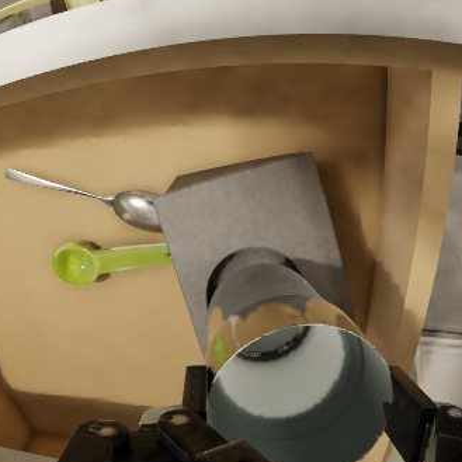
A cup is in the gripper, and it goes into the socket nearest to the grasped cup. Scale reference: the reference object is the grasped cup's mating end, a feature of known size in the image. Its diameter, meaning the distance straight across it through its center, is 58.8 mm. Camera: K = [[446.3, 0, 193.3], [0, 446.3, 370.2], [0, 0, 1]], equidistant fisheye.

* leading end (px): (261, 312)
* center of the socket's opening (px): (256, 297)

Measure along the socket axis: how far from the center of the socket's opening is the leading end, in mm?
Hard to tell from nearly end-on: probably 4 to 31 mm. A side view would settle it.
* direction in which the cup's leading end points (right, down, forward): [-0.01, -0.47, 0.88]
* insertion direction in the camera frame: [0.10, -0.35, 0.93]
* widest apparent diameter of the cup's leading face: 96 px
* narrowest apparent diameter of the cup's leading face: 88 px

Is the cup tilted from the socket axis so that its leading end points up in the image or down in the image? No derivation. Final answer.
up

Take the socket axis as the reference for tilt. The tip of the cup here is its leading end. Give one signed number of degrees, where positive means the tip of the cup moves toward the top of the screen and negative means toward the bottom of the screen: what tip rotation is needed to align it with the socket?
-8

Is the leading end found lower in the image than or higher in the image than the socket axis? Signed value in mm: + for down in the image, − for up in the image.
3.4

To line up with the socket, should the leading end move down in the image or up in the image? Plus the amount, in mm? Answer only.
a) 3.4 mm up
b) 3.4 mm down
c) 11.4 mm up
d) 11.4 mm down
a
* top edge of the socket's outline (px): (258, 246)
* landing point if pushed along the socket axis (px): (260, 303)
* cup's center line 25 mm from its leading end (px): (269, 331)

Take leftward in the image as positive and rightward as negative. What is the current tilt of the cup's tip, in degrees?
6°

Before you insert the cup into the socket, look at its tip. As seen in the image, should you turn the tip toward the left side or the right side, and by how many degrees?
The right side, 6 degrees
